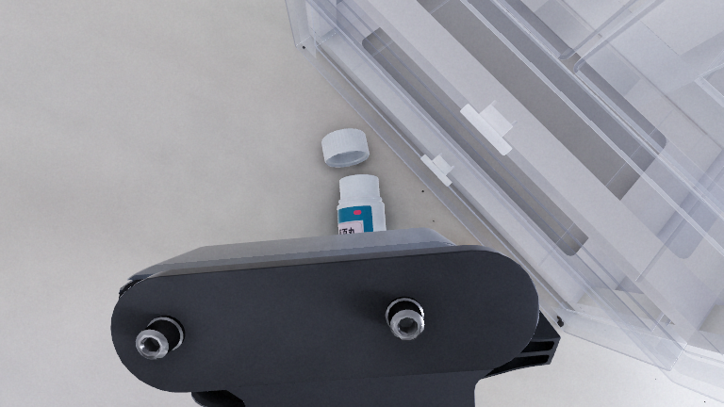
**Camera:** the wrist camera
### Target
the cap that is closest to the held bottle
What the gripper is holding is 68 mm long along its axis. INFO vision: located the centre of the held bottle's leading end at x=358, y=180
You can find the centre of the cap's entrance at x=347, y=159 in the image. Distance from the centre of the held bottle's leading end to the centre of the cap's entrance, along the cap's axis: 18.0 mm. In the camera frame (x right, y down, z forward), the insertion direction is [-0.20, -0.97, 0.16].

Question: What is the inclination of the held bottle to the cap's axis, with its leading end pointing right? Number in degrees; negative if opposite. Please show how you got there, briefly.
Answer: Leading end at x=358, y=180
30 mm back along its center line: x=361, y=217
If it were straight, that would be at x=366, y=217
The difference has a component of 5.1 px left
At about 1.3 px/mm, that's 5.1 / 1.3 = 3.9 mm
Its back end leans asin(3.9 / 30) = 7° that way, so its leading end points right
Answer: +7
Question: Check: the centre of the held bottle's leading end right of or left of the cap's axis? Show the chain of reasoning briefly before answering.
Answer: Leading end at x=358, y=180, cap at x=347, y=159
Gap along the axis ≈ 18.0 mm
Pushed straight in, it lands at x=354, y=158
Its miss has a component of 7.1 px right
Scale that way ≈ 1.25 px/mm
Offset = 7.1 / 1.25 = 5.7 mm
Answer: Right
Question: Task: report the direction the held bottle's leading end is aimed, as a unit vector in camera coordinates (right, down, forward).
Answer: [-0.07, -0.98, 0.17]
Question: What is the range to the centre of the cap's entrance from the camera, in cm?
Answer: 20.8 cm
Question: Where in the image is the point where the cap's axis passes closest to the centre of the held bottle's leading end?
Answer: x=351, y=181
